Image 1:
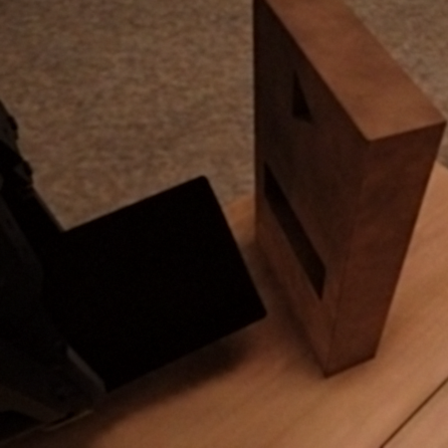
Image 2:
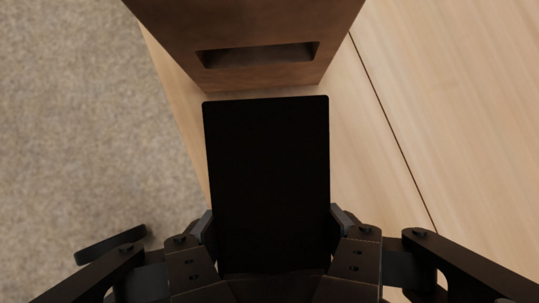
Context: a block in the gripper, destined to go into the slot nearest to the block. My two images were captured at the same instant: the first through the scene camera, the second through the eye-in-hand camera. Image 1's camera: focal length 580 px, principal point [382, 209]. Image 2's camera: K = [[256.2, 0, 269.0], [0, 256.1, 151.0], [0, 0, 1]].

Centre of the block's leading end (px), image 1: [235, 242]
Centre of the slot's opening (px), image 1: [292, 228]
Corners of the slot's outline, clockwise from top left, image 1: [264, 159], [326, 269], [321, 303], [264, 196]
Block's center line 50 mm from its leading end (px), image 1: [109, 298]
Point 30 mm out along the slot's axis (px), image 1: [221, 250]
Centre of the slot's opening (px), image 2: [258, 56]
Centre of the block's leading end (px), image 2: [265, 98]
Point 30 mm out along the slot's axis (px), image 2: [262, 111]
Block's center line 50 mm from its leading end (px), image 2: [270, 191]
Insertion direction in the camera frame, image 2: [-0.08, -0.99, 0.07]
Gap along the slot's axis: 24.7 mm
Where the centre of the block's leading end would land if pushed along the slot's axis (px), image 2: [261, 52]
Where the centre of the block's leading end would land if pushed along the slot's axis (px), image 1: [294, 224]

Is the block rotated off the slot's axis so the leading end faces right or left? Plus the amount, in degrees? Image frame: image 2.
Right, 1 degree

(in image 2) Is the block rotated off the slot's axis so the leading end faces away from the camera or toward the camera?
Toward

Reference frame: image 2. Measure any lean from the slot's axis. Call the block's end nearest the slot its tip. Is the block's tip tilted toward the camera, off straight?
Yes.

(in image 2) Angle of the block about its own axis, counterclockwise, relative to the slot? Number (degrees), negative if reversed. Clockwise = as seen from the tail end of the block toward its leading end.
0

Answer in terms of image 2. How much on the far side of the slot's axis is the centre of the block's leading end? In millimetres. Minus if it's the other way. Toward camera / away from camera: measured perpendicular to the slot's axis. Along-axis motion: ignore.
-4.7

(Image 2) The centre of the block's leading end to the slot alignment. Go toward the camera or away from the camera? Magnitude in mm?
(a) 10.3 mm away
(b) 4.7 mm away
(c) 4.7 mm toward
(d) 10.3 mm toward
b
